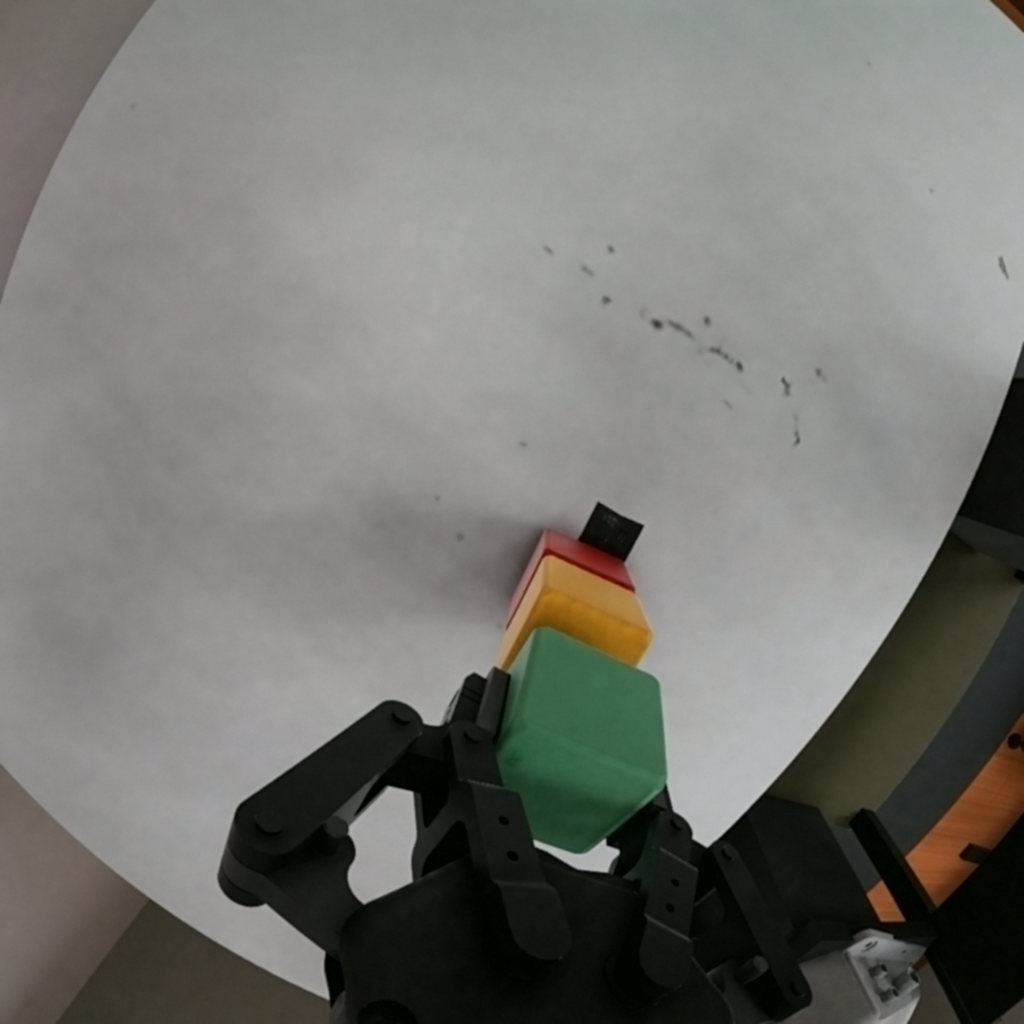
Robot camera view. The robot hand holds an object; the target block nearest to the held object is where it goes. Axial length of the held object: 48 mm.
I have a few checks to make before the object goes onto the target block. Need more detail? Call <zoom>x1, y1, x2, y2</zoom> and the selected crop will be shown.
<zoom>400, 520, 760, 880</zoom>
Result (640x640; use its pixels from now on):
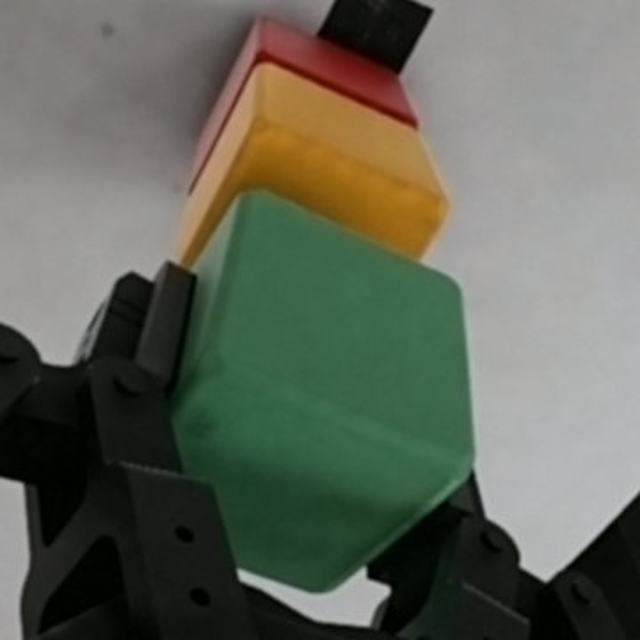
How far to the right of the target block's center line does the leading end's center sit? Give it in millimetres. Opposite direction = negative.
-2.2
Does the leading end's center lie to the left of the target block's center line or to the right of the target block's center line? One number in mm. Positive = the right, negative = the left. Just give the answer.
-2.2
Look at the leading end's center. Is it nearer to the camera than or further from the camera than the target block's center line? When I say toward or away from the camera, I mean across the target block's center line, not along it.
Further
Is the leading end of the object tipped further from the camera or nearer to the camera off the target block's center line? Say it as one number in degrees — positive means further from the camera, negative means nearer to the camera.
-10
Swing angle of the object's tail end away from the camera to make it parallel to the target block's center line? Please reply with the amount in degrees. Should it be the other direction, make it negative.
-10
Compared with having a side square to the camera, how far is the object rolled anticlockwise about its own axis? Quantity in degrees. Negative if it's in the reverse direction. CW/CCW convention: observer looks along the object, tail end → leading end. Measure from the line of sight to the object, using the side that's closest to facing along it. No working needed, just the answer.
-23
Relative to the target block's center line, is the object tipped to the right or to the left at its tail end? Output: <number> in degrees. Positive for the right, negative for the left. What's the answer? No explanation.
-6
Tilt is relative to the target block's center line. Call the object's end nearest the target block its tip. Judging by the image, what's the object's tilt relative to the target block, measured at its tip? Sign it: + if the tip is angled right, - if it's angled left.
6°
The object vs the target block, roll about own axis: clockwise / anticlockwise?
Clockwise
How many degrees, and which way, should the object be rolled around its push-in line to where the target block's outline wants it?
2° counterclockwise.
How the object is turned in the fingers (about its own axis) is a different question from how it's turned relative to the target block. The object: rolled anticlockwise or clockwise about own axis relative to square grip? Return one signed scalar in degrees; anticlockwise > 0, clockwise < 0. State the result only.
2
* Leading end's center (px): [299, 311]
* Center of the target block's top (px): [307, 256]
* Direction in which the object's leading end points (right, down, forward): [0.17, -0.36, 0.92]
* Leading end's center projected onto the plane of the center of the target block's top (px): [298, 268]
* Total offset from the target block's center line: 3.6 mm
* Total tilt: 12 degrees
